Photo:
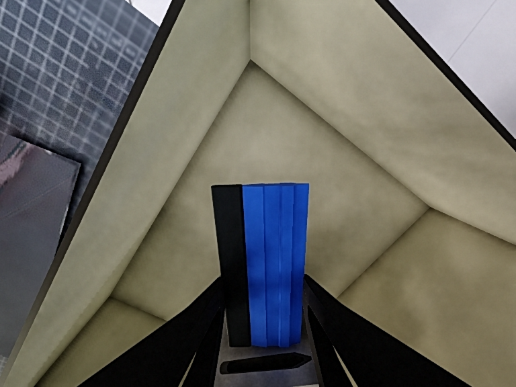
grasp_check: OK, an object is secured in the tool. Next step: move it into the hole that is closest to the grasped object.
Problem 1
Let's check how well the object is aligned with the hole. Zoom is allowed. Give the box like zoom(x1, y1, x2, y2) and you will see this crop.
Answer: zoom(120, 137, 370, 387)
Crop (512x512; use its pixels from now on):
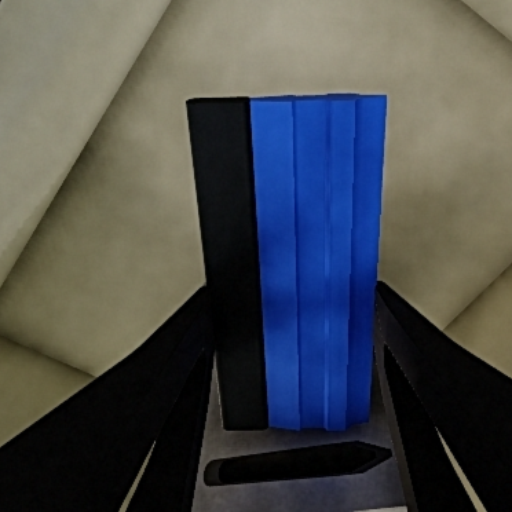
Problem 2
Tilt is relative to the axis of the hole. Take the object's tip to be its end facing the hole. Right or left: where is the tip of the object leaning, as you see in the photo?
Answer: left
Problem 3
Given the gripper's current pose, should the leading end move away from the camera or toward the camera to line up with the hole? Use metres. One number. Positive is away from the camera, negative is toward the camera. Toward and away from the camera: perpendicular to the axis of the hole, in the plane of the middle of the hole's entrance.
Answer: -0.008
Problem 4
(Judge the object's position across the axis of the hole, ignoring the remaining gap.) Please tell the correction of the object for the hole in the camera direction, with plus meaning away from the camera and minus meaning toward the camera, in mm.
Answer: -8 mm
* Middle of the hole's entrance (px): (296, 463)
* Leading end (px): (295, 421)
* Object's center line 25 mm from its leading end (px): (293, 356)
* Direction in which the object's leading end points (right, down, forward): [0.03, 0.95, 0.32]
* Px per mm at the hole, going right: 3.7
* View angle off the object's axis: 34°
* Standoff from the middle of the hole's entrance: 0.004 m
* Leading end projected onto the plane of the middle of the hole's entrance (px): (297, 430)
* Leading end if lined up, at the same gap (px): (294, 453)
